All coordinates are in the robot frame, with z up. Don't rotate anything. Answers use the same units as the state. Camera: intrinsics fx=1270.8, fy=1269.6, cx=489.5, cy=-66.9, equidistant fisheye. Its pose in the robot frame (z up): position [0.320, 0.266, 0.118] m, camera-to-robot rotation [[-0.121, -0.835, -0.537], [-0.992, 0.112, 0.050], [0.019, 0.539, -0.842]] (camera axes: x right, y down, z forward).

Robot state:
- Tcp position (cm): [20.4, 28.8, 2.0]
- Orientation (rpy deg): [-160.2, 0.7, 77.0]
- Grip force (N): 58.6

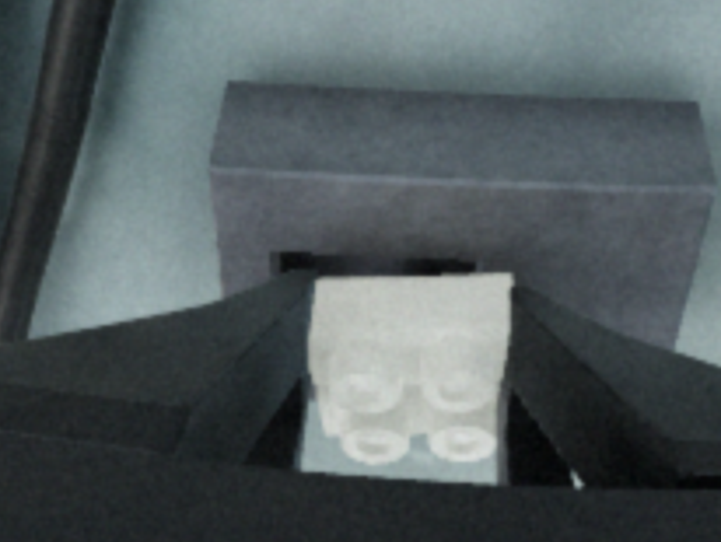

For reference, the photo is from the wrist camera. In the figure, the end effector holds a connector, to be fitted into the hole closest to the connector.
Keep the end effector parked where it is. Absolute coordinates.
[20.4, 28.8, 2.0]

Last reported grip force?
58.6 N
